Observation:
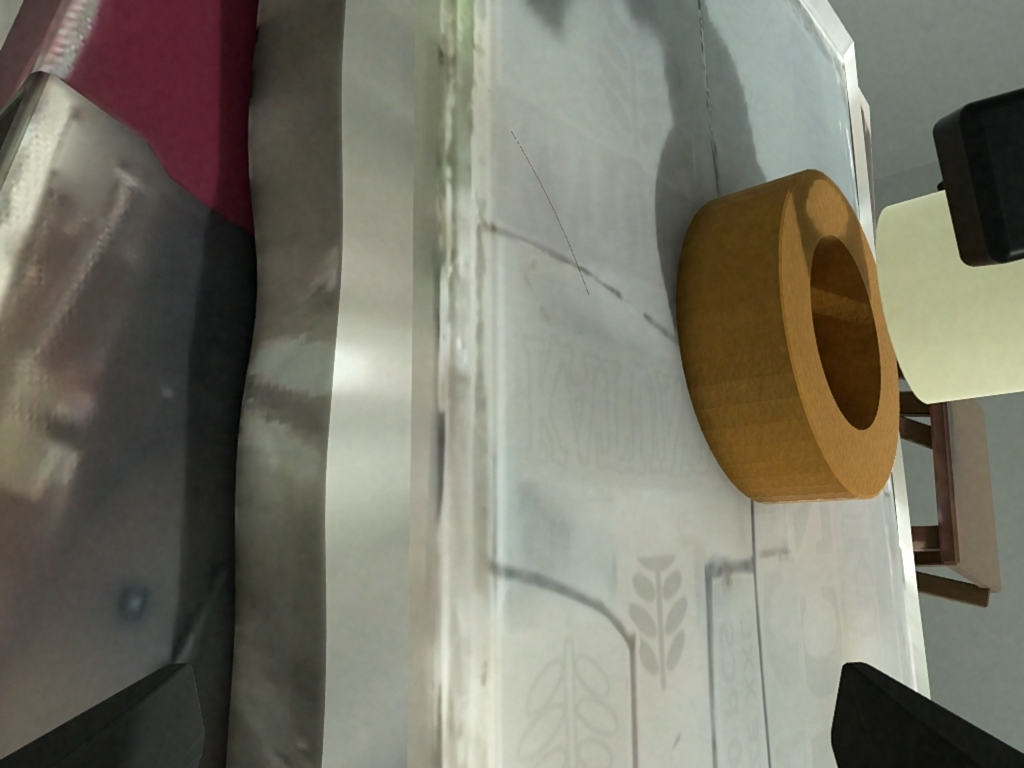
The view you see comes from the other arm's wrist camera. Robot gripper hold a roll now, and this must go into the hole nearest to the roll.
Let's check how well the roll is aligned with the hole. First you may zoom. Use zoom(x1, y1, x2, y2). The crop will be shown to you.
zoom(574, 90, 1024, 540)
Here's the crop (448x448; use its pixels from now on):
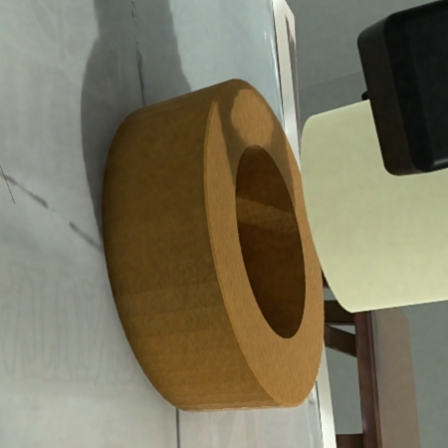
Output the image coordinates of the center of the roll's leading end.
(334, 213)
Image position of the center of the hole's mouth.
(273, 240)
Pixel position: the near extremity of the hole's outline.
(240, 247)
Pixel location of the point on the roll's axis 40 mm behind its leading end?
(443, 190)
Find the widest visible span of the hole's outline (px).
197 px
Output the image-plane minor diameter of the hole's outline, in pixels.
61 px
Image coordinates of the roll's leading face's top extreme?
(313, 116)
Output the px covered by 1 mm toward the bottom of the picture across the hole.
2.3
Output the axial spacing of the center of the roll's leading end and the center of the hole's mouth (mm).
25 mm
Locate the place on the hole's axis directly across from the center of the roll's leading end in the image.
(333, 229)
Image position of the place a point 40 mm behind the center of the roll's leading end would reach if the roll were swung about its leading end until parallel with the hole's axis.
(443, 192)
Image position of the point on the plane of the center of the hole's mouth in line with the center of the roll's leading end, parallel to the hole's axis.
(274, 225)
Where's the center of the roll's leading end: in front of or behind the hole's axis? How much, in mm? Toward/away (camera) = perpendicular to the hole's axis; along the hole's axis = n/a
Behind, 6 mm
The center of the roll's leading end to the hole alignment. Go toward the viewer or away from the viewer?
Toward
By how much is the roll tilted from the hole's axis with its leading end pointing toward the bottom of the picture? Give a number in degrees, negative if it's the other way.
1
